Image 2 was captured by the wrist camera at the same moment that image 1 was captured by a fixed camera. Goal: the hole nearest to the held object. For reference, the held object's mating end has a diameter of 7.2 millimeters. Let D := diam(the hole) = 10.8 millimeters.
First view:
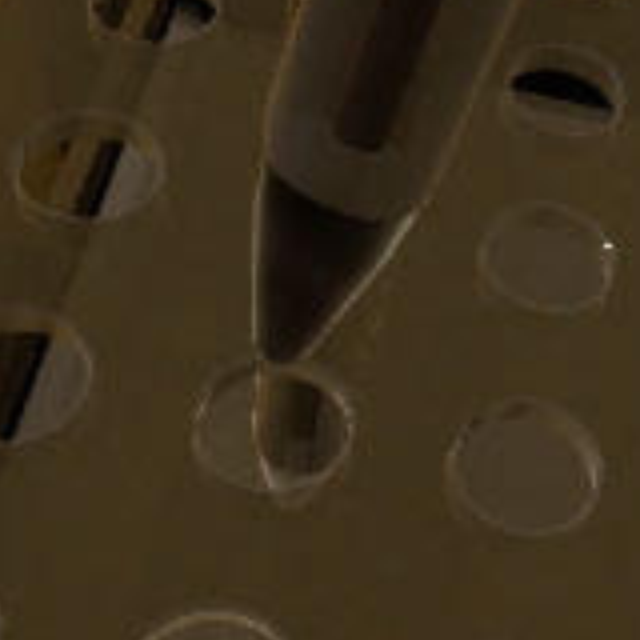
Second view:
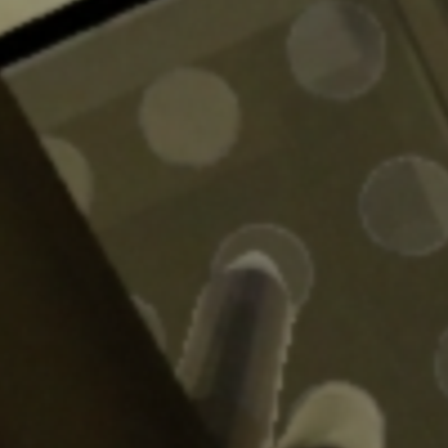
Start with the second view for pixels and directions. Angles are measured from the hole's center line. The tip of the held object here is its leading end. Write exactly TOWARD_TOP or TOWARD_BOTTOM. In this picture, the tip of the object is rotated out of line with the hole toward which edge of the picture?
TOWARD_TOP
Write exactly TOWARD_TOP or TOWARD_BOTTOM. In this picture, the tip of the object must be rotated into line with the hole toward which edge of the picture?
TOWARD_BOTTOM
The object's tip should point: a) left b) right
a
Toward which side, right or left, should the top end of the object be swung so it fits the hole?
right
